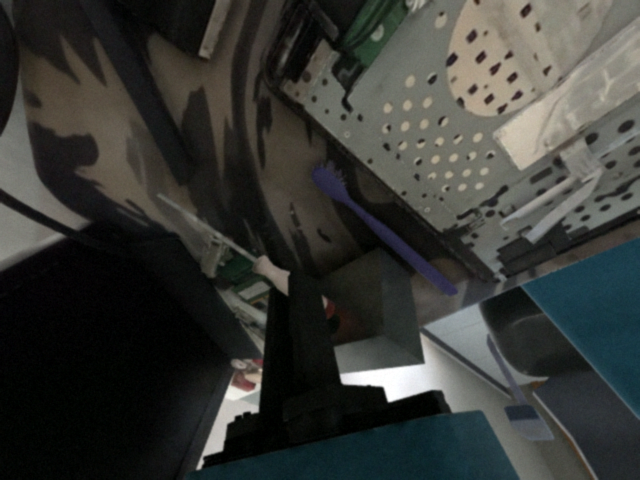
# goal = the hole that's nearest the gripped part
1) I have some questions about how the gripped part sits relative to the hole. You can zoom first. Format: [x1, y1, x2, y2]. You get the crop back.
[260, 250, 360, 350]
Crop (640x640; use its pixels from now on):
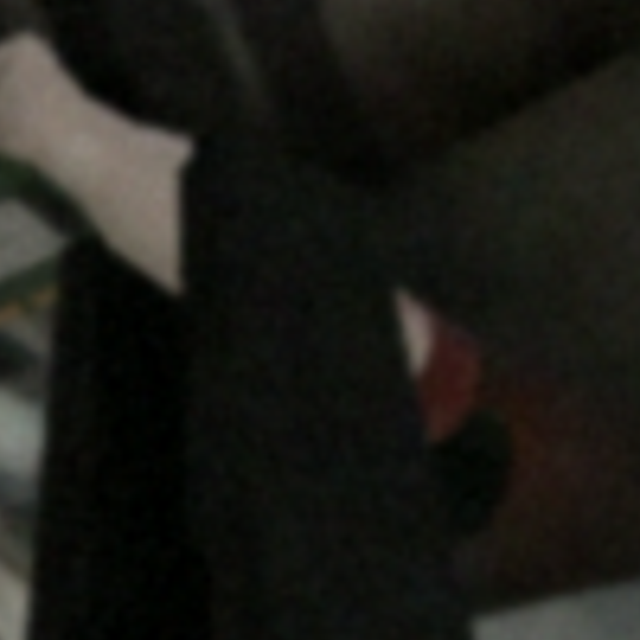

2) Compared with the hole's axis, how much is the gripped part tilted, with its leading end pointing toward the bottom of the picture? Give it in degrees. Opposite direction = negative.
1

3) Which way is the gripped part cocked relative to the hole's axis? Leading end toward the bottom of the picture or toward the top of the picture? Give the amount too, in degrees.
1° down
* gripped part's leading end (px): [444, 395]
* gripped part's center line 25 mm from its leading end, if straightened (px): [288, 294]

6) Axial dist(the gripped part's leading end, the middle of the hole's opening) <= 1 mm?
no

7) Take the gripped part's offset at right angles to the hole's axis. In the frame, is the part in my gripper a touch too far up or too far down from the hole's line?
up
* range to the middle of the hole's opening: 16.6 cm
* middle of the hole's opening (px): [459, 478]

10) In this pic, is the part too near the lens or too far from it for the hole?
Too far

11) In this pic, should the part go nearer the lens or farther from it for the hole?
Nearer
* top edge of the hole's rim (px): [495, 411]
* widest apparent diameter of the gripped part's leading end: 126 px
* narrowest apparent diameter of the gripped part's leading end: 67 px
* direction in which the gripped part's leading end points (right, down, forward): [0.73, 0.61, 0.33]
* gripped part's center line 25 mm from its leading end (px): [290, 288]
